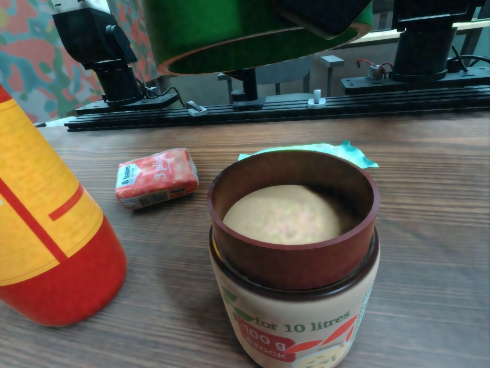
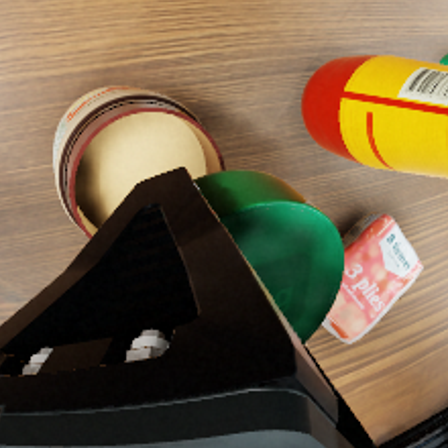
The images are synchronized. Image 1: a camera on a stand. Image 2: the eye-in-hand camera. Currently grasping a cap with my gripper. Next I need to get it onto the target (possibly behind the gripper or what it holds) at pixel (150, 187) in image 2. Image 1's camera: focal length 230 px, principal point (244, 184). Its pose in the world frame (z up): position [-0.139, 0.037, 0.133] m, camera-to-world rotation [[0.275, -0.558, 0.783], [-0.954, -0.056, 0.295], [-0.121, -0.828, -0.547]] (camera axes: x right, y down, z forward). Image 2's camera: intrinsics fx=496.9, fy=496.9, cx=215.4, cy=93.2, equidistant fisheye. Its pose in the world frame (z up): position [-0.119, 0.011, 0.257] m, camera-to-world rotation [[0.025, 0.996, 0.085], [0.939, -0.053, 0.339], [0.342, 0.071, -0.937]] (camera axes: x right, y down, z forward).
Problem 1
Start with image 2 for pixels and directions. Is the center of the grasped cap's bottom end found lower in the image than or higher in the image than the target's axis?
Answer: Lower
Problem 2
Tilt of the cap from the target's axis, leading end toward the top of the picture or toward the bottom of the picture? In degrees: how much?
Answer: Up, 10.9°
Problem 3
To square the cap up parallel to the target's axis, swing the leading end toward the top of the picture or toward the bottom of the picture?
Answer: Down
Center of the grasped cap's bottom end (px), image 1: (258, 56)
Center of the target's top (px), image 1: (287, 185)
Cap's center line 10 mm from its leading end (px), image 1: (254, 22)
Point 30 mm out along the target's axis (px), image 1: (285, 100)
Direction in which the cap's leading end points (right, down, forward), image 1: [0.16, 0.92, 0.36]
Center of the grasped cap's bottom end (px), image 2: (218, 269)
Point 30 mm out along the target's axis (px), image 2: (171, 212)
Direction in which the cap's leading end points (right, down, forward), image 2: [-0.43, -0.25, 0.87]
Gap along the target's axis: 40.2 mm
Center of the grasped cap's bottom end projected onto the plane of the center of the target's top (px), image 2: (181, 228)
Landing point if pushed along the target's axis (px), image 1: (266, 161)
